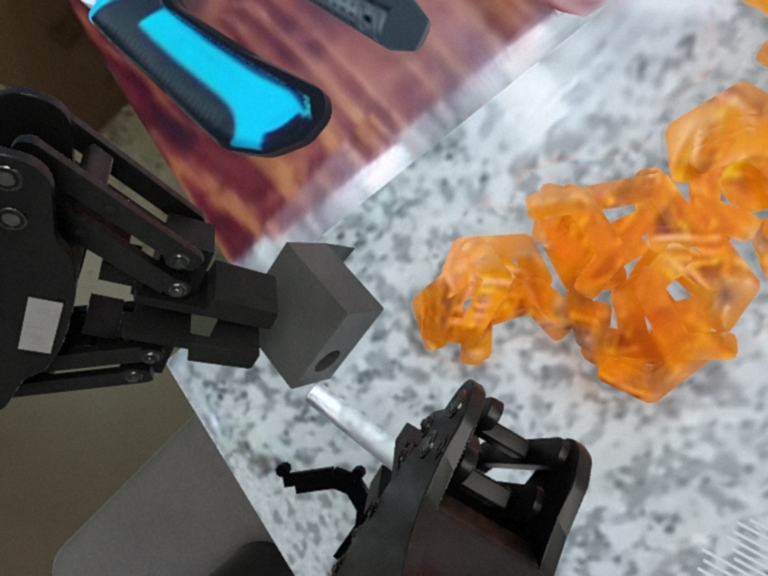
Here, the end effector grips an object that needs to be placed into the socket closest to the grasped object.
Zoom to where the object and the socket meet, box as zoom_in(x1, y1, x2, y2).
zoom_in(240, 340, 420, 520)
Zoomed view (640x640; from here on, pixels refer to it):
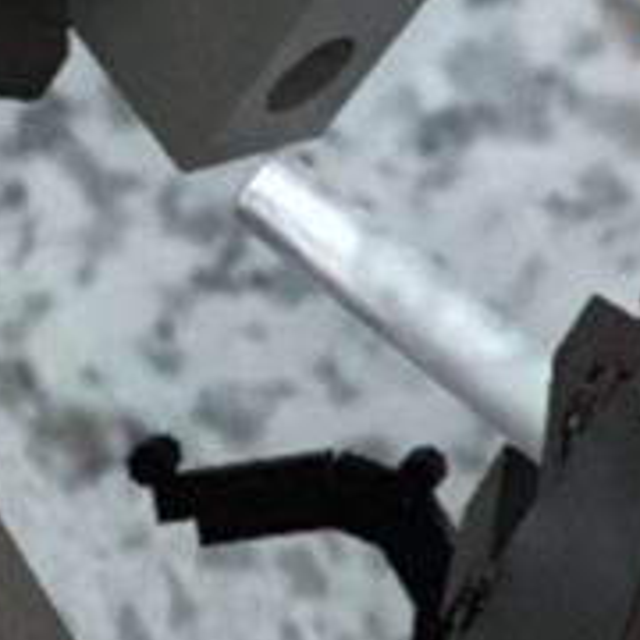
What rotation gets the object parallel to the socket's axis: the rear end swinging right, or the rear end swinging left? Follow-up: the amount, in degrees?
left, 13°
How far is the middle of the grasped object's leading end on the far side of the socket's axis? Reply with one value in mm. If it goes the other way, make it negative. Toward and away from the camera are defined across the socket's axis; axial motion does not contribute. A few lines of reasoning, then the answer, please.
Leading end at [263, 187], socket at [310, 75]
Gap along the axis ≈ 5.3 mm
Pushed straight in, it lands at [230, 144]
Its miss has a component of 3.7 px farther from the camera
Scale that way ≈ 3.77 px/mm
Offset = 3.7 / 3.77 = 1.0 mm
Answer: +1.0
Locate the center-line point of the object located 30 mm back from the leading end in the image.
[523, 392]
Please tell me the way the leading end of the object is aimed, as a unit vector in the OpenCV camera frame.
[-0.78, -0.53, 0.32]
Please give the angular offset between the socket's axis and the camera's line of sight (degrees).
70°
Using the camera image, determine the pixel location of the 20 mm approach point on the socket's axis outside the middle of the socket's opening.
[443, 240]
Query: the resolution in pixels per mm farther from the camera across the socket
3.8
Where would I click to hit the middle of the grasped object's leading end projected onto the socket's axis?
[345, 117]
